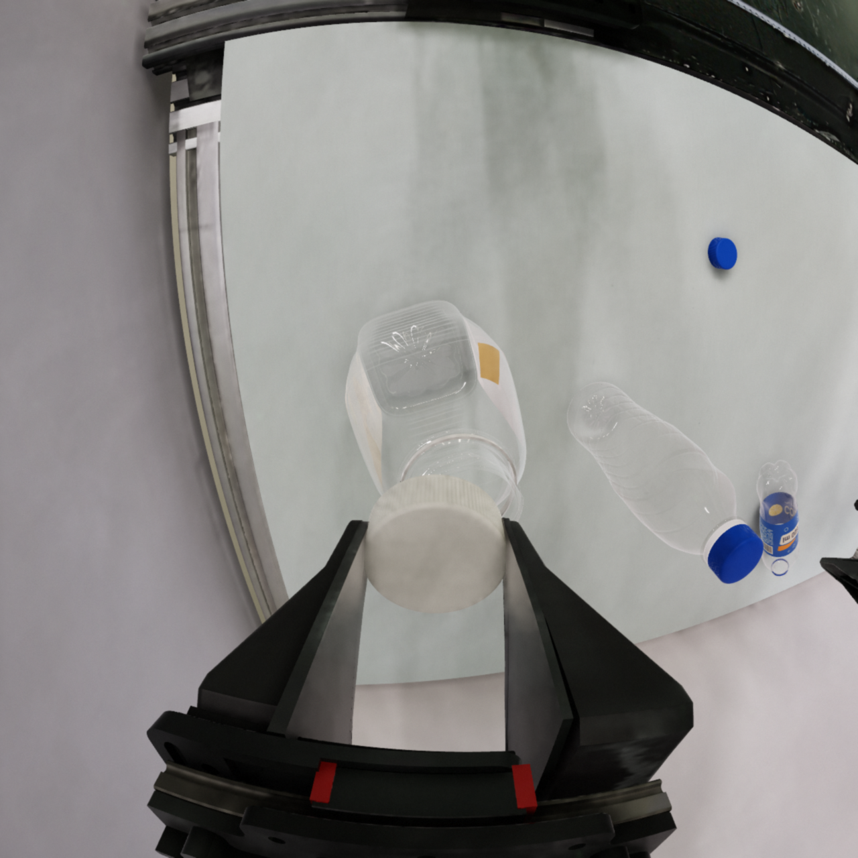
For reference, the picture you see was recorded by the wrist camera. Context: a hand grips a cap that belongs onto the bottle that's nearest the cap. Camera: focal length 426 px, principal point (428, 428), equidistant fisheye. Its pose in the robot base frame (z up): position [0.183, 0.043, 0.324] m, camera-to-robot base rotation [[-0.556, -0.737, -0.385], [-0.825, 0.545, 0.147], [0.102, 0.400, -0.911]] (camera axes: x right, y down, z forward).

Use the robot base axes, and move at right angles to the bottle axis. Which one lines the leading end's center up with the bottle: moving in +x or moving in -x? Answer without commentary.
-x
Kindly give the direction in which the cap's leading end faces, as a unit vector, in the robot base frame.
[-0.08, -0.09, -0.99]
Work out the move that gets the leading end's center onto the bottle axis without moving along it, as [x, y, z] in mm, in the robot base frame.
[-4.4, -10.3, 0.0]
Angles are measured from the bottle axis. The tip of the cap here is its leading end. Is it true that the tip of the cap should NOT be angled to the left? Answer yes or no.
no
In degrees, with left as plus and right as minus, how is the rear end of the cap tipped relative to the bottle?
+6.6°
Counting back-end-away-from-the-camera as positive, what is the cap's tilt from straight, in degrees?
-2.6 degrees
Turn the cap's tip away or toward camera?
toward
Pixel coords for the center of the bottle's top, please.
(467, 515)
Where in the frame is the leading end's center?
(435, 533)
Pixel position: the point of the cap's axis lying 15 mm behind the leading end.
(435, 564)
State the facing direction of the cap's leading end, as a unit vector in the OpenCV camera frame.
[0.02, -0.38, 0.92]
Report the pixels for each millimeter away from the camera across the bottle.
2.4
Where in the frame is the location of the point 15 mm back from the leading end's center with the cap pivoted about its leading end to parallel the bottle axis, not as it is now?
(441, 564)
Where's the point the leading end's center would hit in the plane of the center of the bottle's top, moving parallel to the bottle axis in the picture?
(433, 522)
